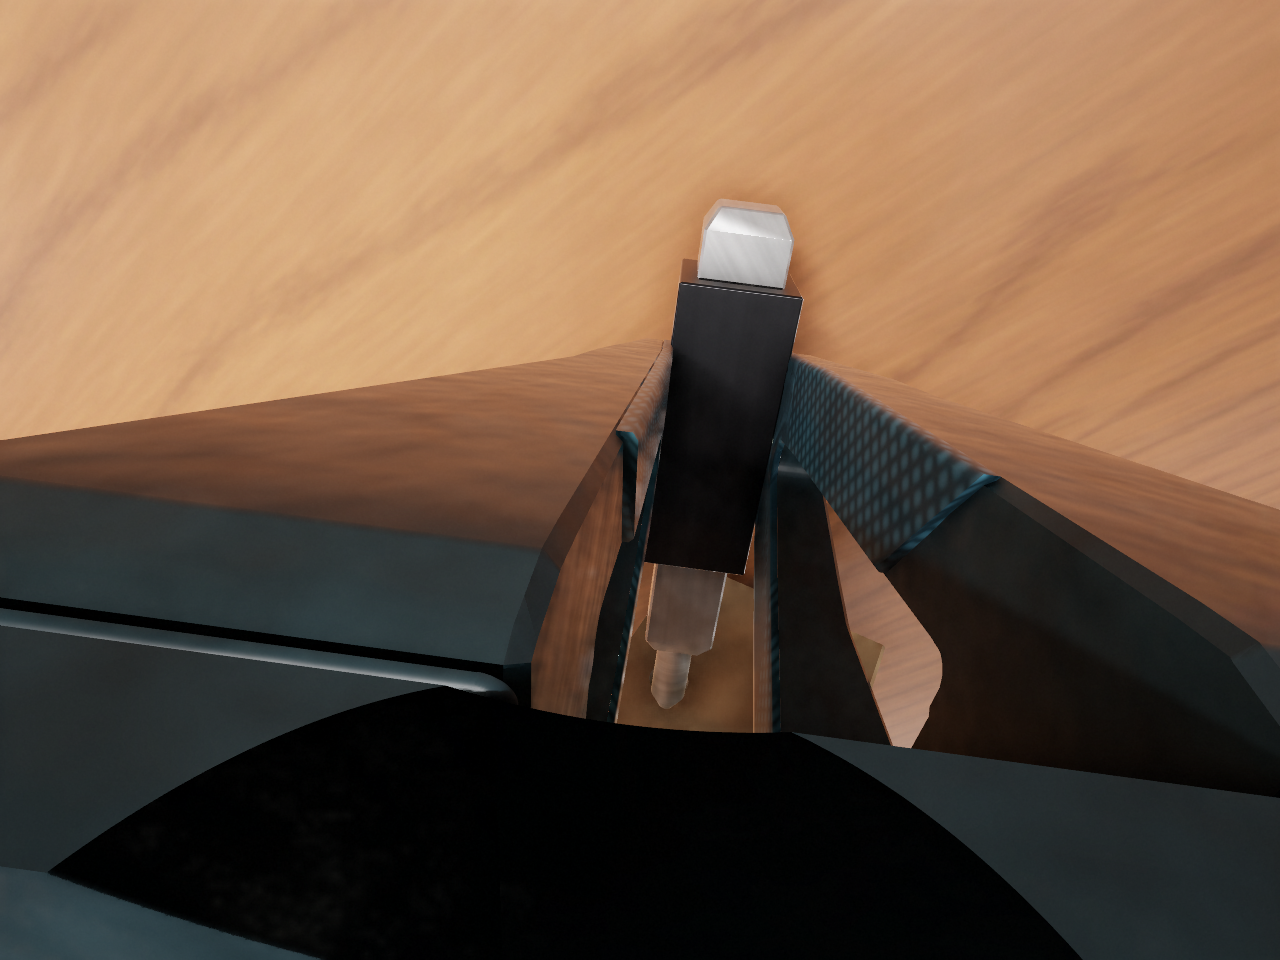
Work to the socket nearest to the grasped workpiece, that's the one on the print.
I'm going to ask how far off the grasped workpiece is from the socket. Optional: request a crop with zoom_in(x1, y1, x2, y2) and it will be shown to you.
zoom_in(520, 570, 830, 880)
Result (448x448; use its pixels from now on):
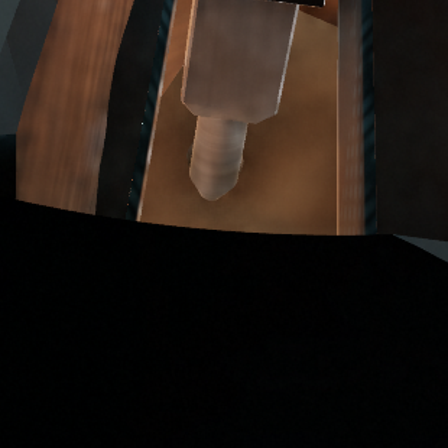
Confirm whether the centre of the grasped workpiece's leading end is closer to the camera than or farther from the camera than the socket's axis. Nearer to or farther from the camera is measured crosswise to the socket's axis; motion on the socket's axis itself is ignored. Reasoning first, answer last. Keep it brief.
Leading end at (210, 194), socket at (215, 158)
Gap along the axis ≈ 2.1 mm
Pushed straight in, it lands at (208, 204)
Its miss has a component of 46.5 px closer to the camera
Scale that way ≈ 7.29 px/mm
Offset = 46.5 / 7.29 = 6.4 mm
So: closer
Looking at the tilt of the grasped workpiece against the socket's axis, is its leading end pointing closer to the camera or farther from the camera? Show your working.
Leading end at (210, 194)
20 mm back along its center line: (233, 55)
If it were straight, that would be at (231, 82)
The difference has a component of 29.9 px farther from the camera
At about 7.47 px/mm, that's 29.9 / 7.47 = 4.0 mm
Its rear end leans asin(4.0 / 20) = 12° that way, so its leading end points closer to the camera
So: closer
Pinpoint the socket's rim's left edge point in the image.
(187, 152)
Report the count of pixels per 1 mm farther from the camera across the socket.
7.0
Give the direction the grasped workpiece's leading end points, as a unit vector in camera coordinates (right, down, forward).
[-0.11, 0.88, 0.47]
